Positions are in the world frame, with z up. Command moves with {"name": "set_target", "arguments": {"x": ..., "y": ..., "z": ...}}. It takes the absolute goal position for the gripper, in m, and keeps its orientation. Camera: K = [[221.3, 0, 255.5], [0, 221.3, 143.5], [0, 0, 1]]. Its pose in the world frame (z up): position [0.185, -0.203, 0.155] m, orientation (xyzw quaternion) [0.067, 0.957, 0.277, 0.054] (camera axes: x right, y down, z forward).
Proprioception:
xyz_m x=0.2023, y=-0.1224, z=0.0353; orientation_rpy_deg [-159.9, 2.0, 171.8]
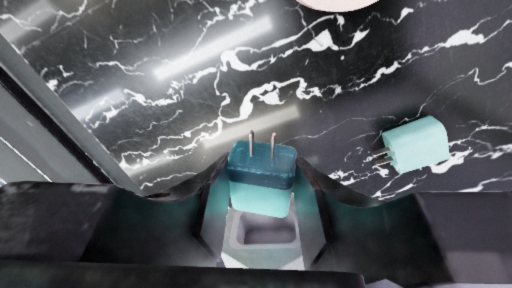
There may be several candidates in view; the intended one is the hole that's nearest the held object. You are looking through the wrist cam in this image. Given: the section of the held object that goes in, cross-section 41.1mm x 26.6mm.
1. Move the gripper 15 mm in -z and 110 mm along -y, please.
{"name": "set_target", "arguments": {"x": 0.2023, "y": -0.2324, "z": 0.0203}}

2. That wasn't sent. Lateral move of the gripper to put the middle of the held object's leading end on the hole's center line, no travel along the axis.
{"name": "set_target", "arguments": {"x": 0.2024, "y": -0.1224, "z": 0.0376}}
